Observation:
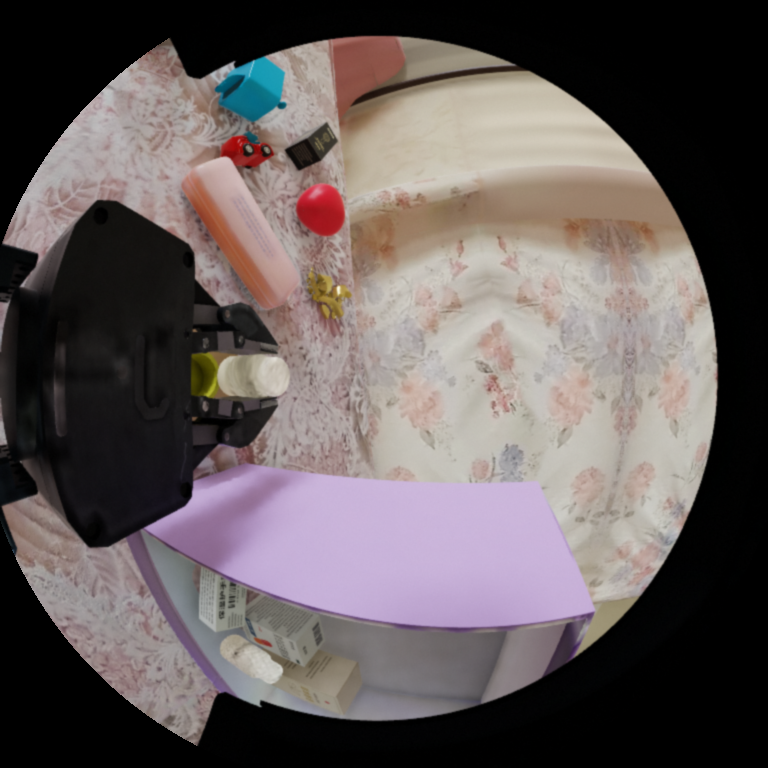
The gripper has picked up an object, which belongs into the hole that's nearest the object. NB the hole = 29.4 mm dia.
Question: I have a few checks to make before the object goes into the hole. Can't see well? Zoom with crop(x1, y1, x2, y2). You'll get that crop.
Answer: crop(150, 310, 310, 470)
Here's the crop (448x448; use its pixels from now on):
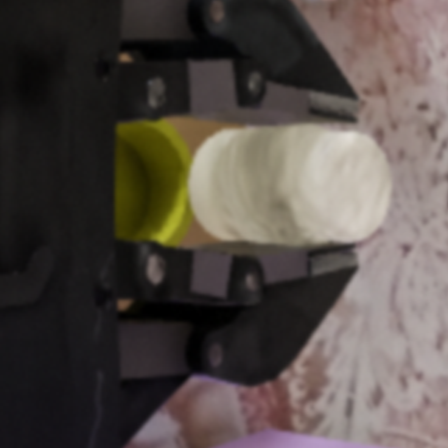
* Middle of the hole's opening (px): [136, 186]
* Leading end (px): [229, 185]
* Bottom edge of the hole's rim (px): [143, 251]
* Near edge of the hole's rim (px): [81, 193]
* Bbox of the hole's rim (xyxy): [82, 122, 186, 251]
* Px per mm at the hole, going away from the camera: 3.6
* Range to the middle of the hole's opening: 19.2 cm
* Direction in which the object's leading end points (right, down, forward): [-0.92, -0.03, 0.40]
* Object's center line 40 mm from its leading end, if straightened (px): [345, 173]
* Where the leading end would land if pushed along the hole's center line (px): [199, 188]
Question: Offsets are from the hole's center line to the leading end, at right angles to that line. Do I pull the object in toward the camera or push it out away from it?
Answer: Pull it in toward the camera, 18.5 mm.
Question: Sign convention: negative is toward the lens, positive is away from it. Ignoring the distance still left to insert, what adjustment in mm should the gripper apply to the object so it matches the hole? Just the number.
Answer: -18.5
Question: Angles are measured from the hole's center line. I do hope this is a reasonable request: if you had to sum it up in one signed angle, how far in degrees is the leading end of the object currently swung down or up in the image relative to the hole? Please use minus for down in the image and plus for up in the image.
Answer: +4°
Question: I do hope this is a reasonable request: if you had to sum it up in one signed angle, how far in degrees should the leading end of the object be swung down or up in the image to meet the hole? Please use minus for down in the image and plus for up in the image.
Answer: -4°
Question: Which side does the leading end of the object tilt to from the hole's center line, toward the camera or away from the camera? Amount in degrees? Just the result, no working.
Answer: Away, 1°
